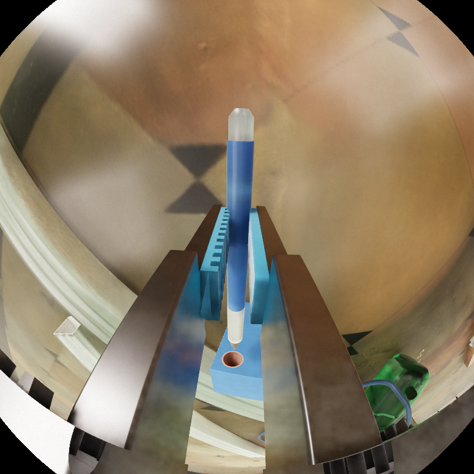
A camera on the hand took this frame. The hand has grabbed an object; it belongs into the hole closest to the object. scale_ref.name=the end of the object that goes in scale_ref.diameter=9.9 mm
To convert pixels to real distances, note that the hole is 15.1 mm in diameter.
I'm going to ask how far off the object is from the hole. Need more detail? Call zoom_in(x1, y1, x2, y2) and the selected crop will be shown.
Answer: zoom_in(190, 290, 290, 390)
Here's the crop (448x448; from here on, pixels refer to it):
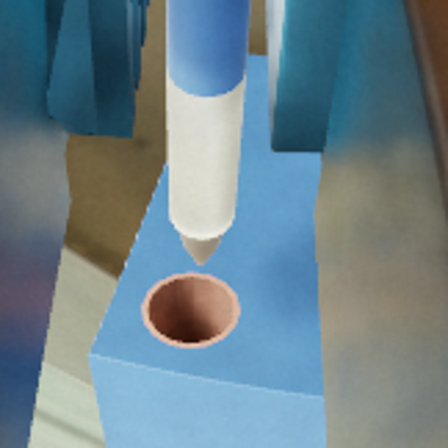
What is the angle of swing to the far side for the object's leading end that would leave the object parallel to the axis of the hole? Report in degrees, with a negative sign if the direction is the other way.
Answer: -9.3
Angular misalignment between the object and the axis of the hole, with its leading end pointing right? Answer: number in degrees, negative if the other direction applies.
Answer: -1.2
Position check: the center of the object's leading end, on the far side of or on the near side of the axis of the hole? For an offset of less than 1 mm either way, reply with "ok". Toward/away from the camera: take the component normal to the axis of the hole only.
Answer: ok
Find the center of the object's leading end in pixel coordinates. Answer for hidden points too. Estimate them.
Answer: [200, 263]
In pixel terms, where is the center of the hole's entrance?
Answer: [190, 309]
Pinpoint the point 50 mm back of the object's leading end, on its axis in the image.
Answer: [205, 77]
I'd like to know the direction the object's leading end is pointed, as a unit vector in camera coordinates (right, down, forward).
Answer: [-0.02, 0.87, 0.50]
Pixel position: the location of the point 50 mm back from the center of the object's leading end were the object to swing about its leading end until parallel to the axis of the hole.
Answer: [195, 35]
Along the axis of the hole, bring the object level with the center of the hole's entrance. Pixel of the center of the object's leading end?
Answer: [201, 308]
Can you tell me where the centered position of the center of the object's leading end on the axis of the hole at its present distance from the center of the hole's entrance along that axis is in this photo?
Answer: [189, 263]
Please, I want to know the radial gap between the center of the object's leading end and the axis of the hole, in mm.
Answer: 1.9 mm
